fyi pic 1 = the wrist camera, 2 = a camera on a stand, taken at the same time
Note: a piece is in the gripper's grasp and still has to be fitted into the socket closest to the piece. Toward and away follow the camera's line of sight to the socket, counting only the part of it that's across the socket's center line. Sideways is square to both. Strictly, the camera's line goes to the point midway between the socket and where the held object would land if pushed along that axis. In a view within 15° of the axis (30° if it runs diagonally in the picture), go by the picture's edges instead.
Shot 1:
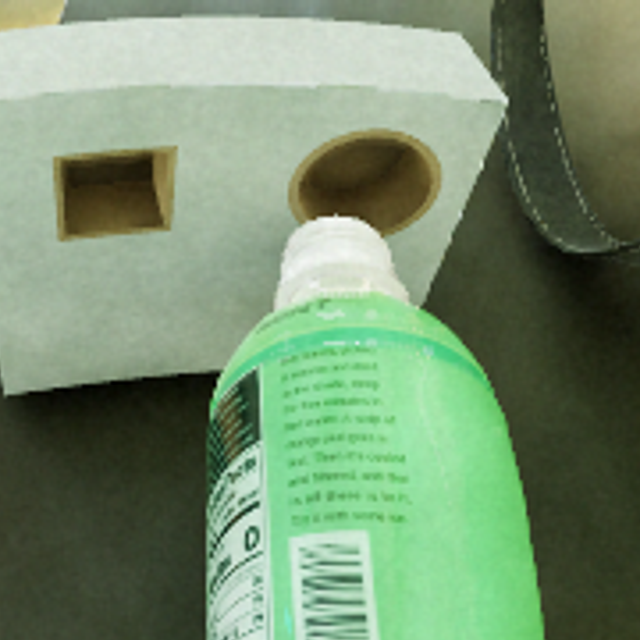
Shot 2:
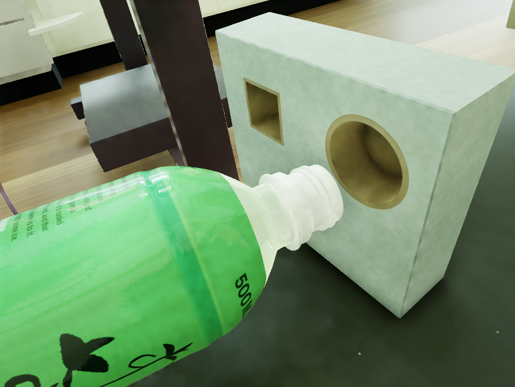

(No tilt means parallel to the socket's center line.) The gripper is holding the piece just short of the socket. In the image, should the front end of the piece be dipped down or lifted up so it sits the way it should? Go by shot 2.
up

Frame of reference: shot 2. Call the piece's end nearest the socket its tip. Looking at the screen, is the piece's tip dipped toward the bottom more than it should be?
Yes

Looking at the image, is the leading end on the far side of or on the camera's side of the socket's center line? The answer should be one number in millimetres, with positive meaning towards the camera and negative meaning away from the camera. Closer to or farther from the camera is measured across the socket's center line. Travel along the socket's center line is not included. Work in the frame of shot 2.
-15.7

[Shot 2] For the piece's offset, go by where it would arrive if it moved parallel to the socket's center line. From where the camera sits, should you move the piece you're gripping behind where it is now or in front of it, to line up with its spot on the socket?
In front

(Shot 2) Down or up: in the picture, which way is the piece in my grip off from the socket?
down

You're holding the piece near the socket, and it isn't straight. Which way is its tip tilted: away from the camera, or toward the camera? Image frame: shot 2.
toward

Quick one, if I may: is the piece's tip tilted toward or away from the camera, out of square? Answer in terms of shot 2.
Toward

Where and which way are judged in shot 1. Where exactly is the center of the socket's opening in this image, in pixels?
(366, 188)

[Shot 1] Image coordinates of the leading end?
(335, 251)

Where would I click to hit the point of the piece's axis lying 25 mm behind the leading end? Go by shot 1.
(342, 315)

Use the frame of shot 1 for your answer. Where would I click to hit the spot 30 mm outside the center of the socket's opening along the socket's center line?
(399, 263)

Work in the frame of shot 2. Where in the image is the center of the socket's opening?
(362, 163)

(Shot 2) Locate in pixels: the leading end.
(325, 192)

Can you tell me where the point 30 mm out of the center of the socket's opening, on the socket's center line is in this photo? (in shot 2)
(306, 200)

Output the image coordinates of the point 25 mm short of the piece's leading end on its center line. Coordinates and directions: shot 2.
(272, 215)

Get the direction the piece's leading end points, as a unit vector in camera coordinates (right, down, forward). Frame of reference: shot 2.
[0.89, -0.36, 0.29]

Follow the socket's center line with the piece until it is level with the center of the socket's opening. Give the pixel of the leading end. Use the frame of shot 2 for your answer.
(344, 180)

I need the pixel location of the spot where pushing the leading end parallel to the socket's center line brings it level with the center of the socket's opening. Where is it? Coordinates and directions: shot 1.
(324, 223)

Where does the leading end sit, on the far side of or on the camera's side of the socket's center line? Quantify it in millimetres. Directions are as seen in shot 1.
7.7 mm to the far side
